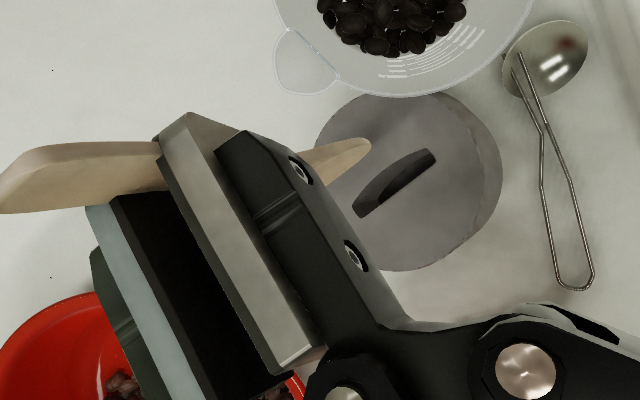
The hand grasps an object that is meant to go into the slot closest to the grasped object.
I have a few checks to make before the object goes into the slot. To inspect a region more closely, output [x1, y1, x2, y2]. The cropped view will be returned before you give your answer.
[280, 30, 530, 280]
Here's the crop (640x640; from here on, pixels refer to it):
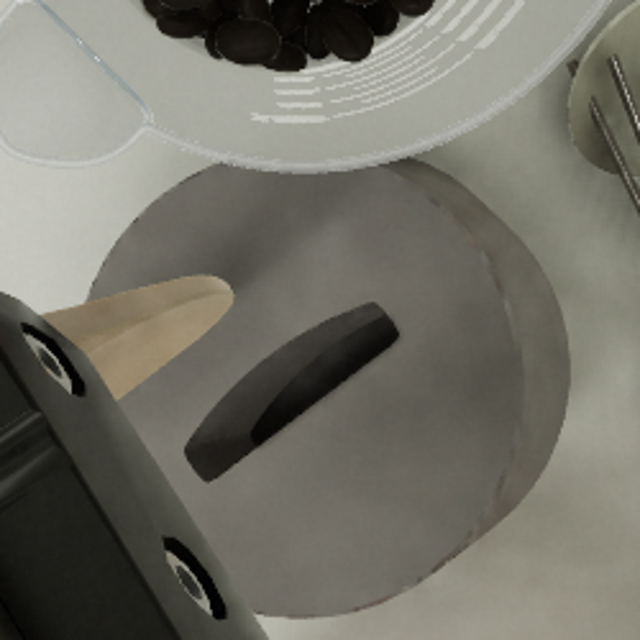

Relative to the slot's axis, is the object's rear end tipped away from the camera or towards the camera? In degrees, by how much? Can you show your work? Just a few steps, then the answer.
If it were straight, the object would be seen about 23° from end-on
It's seen about 16° from end-on
Its rear end leans 23 - 16 = 7° towards the camera, so its leading end points away from the camera
=> 7 degrees towards

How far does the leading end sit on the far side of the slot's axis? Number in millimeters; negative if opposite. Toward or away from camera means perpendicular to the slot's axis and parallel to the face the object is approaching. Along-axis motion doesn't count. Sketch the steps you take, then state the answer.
Leading end at (156, 360), slot at (281, 387)
Gap along the axis ≈ 27.5 mm
Pushed straight in, it lands at (232, 352)
Its miss has a component of 44.7 px away from the camera
Scale that way ≈ 6.91 px/mm
Offset = 44.7 / 6.91 = 6.5 mm
=> 6.5
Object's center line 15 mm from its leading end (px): (120, 360)
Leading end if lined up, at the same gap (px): (211, 399)
